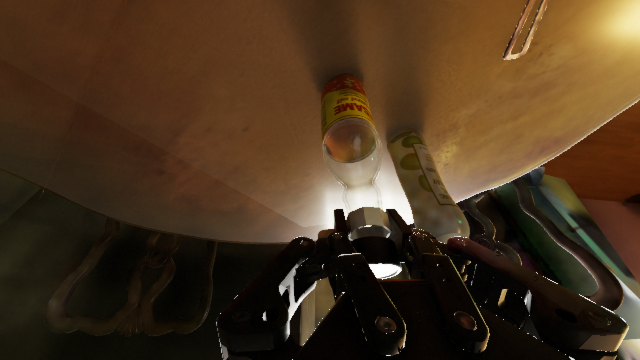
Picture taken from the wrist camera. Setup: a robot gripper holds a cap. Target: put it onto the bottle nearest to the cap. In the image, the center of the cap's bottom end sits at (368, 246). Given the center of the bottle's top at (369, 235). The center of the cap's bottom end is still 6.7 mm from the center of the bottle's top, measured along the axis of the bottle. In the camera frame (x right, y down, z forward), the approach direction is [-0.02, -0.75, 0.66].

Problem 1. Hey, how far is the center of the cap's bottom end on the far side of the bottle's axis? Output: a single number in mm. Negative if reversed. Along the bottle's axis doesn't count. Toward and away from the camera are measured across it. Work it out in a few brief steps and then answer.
Leading end at (368, 246), bottle at (369, 235)
Gap along the axis ≈ 6.7 mm
Pushed straight on, it lands at (367, 237)
Its miss has a component of 2.4 px further from the camera
Scale that way ≈ 0.65 px/mm
Offset = 2.4 / 0.65 = 3.7 mm
Final answer: 3.7

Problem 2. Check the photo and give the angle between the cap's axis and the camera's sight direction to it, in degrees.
68°

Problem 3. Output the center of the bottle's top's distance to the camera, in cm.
15.6 cm

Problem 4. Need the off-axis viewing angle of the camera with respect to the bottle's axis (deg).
64°

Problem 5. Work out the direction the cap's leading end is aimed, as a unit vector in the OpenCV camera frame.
[-0.02, -0.76, 0.65]

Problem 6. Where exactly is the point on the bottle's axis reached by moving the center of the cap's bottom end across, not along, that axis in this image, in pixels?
(371, 244)
